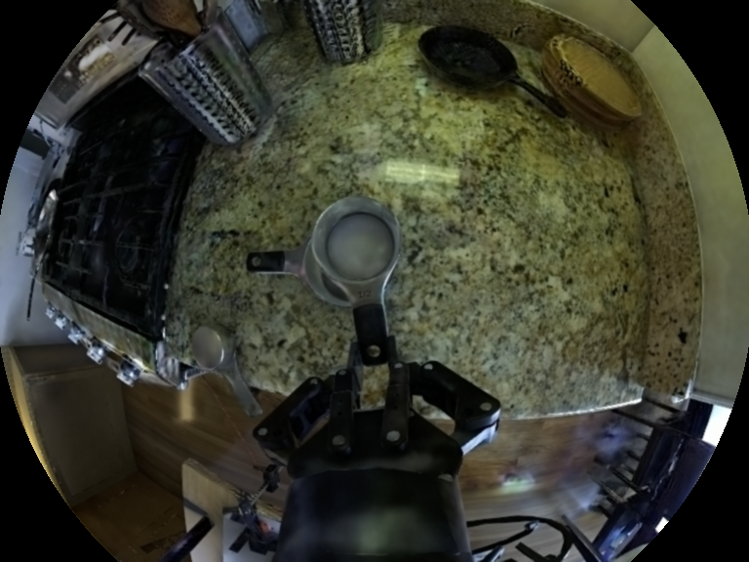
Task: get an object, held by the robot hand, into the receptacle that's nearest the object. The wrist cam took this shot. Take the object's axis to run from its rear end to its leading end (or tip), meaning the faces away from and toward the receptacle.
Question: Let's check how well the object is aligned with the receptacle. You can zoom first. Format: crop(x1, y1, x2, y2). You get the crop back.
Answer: crop(230, 150, 440, 360)
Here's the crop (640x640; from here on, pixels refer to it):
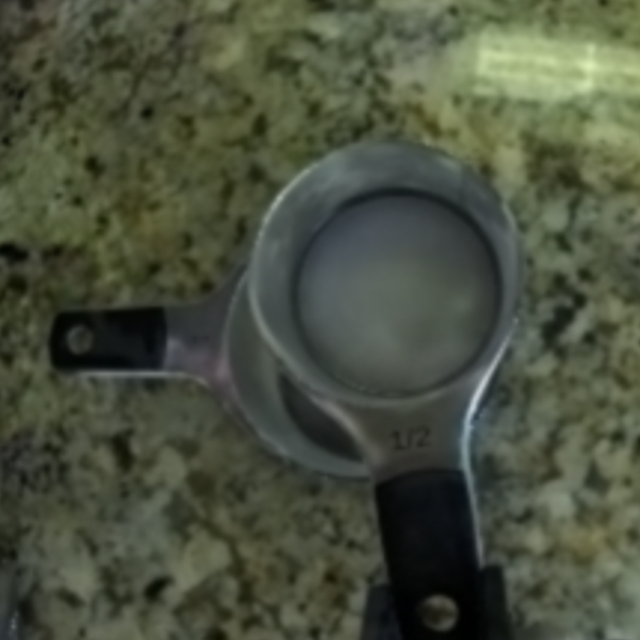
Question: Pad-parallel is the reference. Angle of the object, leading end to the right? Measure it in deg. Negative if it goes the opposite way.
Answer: -2
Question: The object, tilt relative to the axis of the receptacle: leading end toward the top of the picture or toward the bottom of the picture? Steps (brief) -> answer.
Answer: Leading end at (396, 292)
30 mm back along its center line: (385, 274)
If it were straight, that would be at (382, 267)
The difference has a component of 6.8 px toward the bottom of the picture
At about 3.73 px/mm, that's 6.8 / 3.73 = 1.8 mm
Its rear end leans asin(1.8 / 30) = 3° that way, so its leading end points toward the top of the picture
Final answer: Up
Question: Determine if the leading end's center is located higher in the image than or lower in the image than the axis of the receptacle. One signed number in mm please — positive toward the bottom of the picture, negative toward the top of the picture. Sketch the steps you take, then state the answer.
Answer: Leading end at (396, 292), receptacle at (358, 336)
Gap along the axis ≈ 3.3 mm
Pushed straight in, it lands at (397, 294)
Its miss has a component of 41.5 px toward the top of the picture
Scale that way ≈ 3.27 px/mm
Offset = 41.5 / 3.27 = 12.7 mm
Final answer: -12.7
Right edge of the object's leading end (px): (504, 291)
